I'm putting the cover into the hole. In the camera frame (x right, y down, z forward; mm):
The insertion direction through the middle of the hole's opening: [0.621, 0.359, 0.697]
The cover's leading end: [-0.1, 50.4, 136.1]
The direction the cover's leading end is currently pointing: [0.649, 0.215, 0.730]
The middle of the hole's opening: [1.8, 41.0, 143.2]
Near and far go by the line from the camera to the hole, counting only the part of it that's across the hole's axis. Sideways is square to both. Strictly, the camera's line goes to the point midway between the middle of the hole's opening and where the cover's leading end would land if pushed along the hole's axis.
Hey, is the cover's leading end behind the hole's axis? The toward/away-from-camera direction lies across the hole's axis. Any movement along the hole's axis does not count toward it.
no
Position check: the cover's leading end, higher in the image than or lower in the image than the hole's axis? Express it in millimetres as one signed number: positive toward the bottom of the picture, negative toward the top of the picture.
11.2
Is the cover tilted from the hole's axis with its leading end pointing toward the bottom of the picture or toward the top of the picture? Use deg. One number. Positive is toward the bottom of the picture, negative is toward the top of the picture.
-9
